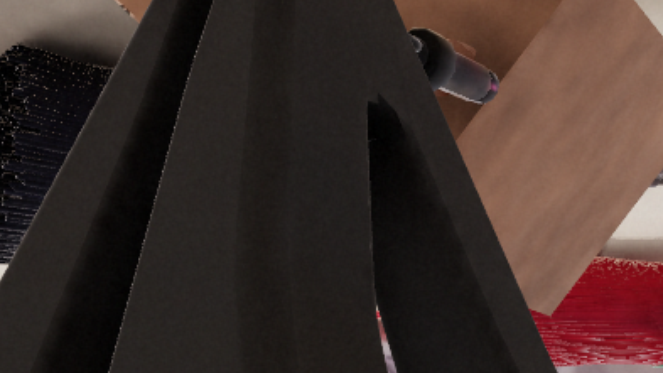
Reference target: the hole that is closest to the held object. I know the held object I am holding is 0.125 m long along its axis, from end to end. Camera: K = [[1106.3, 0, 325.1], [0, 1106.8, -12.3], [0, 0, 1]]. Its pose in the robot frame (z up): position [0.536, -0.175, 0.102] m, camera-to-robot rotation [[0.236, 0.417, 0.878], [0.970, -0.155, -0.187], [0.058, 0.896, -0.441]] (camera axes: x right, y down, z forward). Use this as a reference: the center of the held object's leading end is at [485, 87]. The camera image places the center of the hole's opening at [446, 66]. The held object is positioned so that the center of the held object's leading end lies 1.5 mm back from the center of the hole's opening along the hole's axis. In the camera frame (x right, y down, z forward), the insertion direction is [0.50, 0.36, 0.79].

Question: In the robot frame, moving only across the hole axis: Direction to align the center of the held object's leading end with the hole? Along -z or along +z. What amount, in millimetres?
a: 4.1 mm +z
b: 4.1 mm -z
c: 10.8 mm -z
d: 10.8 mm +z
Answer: b
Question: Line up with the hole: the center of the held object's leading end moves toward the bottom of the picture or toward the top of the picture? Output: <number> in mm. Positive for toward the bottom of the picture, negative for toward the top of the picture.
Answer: -3.8
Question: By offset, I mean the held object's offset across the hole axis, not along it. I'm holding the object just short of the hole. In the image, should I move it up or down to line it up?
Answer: up
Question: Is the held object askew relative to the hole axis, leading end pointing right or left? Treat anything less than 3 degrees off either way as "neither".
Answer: right
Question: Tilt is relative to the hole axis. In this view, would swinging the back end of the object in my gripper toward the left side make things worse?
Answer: Yes
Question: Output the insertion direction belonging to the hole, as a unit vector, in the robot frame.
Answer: [0.96, 0.28, 0.00]
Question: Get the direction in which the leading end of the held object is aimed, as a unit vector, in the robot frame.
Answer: [0.93, 0.35, -0.06]
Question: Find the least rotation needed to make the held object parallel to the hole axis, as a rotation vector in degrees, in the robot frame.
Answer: [1, -3, -5]
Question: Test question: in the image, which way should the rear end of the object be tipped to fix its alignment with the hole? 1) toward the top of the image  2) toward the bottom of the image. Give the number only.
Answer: 1
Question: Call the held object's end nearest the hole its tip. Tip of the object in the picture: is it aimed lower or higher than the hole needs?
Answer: higher
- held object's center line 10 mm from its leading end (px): [439, 65]
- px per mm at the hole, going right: 8.7
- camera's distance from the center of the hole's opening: 12.0 cm
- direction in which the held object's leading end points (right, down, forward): [0.56, 0.28, 0.78]
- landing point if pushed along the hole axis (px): [491, 91]
